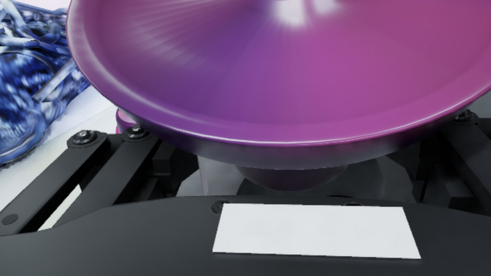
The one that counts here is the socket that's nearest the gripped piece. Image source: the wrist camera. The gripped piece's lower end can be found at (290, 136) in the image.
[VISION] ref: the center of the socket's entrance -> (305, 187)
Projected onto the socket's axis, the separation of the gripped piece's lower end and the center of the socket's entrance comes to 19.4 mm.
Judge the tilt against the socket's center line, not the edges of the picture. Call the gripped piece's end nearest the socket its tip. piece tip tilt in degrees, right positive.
-11
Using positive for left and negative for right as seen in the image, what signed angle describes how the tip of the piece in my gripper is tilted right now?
11°
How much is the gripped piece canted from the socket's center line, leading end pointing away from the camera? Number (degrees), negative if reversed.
18
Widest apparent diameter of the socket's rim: 154 px
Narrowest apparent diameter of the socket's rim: 105 px
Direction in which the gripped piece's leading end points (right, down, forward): [0.07, 0.61, 0.79]
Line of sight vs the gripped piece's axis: 40°
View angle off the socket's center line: 48°
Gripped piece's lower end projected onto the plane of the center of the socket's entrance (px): (306, 186)
